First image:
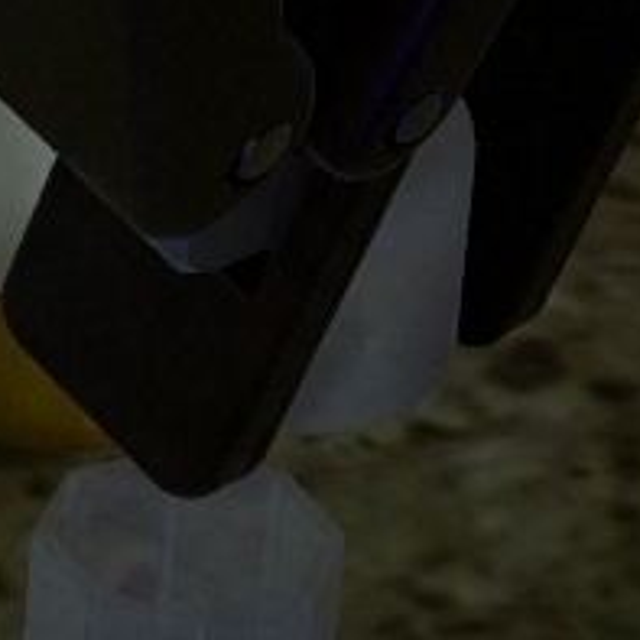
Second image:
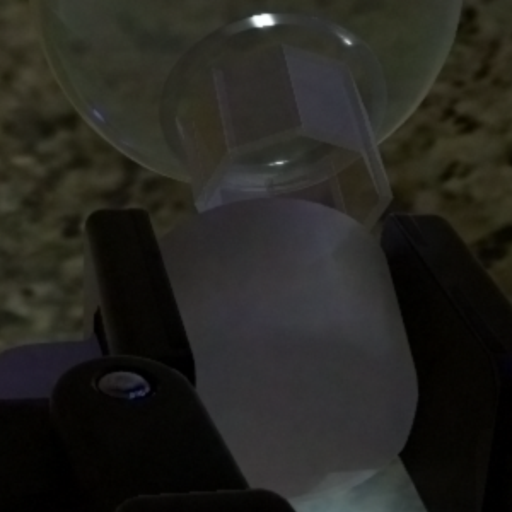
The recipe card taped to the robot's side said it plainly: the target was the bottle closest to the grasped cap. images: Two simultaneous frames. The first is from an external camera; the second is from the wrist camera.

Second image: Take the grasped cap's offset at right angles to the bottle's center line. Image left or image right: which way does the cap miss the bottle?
Image left
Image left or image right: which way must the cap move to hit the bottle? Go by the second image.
Image right
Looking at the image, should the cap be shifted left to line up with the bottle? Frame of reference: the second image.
No
